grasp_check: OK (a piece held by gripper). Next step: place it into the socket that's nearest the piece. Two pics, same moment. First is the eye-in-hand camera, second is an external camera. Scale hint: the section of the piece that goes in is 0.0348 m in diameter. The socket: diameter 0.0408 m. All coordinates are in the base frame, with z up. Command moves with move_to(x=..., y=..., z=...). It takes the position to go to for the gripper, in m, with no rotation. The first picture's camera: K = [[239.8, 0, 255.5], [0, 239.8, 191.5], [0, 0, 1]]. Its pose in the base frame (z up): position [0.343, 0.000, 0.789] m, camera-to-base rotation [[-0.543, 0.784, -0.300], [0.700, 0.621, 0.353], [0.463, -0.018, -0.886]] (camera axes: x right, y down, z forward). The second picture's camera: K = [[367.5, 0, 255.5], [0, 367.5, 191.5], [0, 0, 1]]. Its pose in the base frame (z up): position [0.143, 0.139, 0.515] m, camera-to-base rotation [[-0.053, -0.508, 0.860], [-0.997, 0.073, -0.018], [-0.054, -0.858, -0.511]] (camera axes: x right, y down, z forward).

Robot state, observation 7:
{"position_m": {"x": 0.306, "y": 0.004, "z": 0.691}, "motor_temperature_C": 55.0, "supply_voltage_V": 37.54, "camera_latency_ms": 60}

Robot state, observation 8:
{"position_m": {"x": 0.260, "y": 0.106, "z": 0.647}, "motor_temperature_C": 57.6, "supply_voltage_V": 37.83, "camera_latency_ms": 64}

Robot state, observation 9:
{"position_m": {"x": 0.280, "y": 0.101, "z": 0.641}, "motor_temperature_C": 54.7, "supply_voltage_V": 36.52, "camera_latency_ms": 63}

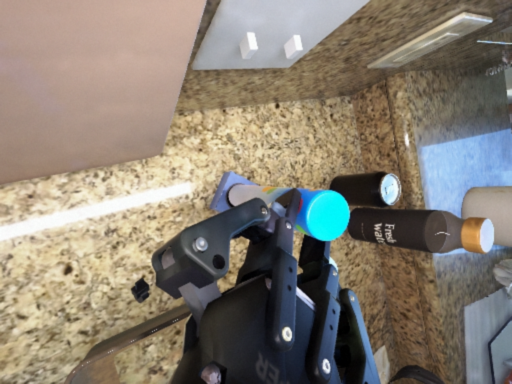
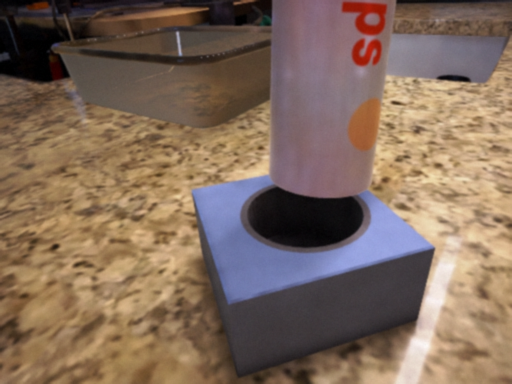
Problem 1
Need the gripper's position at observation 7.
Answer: {"x": 0.306, "y": 0.004, "z": 0.691}
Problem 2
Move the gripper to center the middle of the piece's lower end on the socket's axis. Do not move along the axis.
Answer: move_to(x=0.279, y=0.106, z=0.641)
